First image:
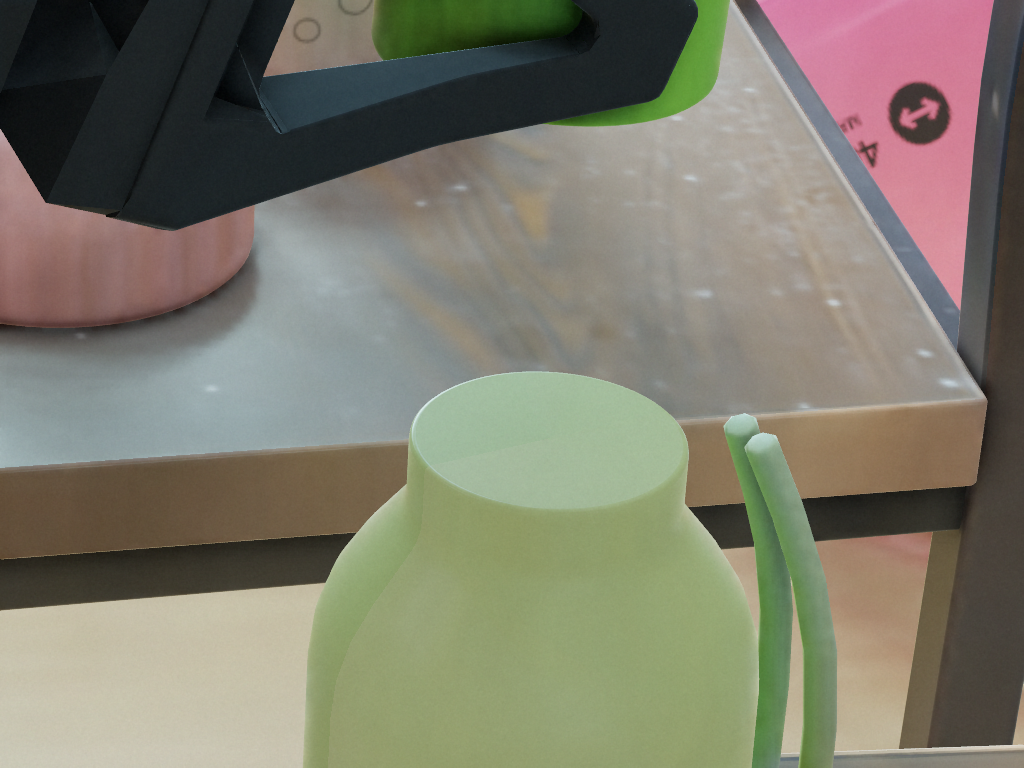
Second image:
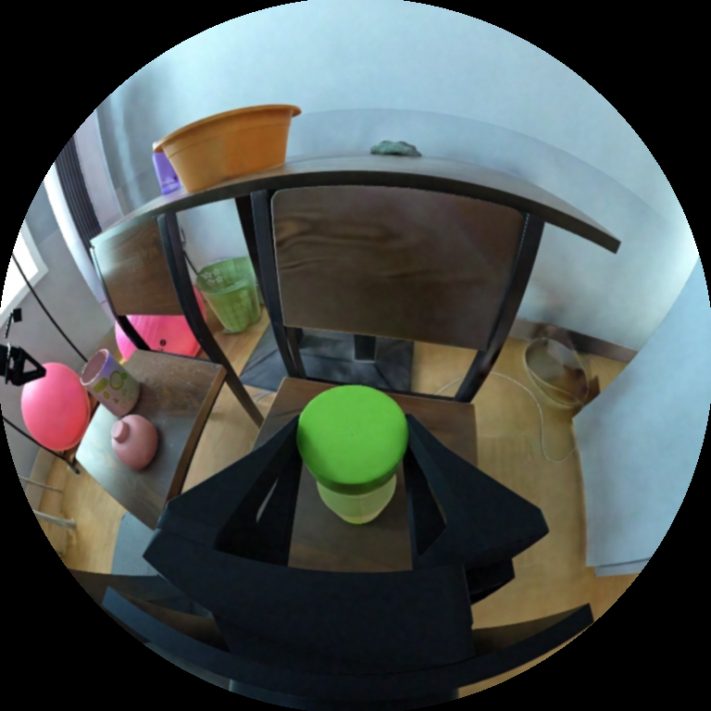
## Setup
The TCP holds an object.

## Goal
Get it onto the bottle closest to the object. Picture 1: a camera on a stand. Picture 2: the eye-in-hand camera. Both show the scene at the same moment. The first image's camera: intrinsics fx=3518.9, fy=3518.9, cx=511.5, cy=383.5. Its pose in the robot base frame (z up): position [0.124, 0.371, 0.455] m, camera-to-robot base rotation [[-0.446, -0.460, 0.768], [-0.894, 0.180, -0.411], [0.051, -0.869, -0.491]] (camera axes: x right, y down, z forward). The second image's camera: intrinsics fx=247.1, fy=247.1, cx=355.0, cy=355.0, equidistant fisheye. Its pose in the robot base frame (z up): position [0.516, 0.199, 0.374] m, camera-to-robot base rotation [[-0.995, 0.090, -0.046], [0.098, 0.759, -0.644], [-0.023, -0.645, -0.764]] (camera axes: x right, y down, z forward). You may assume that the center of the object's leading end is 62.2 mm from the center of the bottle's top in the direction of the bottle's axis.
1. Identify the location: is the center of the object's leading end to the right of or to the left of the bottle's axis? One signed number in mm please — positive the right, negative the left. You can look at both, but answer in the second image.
0
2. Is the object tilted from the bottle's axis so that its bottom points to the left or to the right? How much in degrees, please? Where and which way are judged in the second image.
0°
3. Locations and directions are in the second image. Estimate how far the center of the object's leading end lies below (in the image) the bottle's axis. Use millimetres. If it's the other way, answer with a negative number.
5
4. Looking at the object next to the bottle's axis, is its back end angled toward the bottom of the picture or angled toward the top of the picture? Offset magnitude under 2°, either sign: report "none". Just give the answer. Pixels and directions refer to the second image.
Up
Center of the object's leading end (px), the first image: (544, 55)
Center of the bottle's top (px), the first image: (549, 437)
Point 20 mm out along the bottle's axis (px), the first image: (557, 318)
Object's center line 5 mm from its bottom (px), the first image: (548, 21)
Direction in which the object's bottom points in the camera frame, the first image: [-0.12, 0.87, 0.47]
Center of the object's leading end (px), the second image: (353, 448)
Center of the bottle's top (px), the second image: (355, 469)
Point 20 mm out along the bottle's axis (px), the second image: (354, 462)
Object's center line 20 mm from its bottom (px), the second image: (352, 430)
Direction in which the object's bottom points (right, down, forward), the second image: [0.02, 0.70, 0.72]
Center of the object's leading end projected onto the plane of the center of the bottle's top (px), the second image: (355, 475)
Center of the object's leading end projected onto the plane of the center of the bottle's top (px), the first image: (520, 443)
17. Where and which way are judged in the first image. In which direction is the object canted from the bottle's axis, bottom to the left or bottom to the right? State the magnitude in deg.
Left, 4°
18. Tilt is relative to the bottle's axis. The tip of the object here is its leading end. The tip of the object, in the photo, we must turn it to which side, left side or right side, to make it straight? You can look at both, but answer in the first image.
right
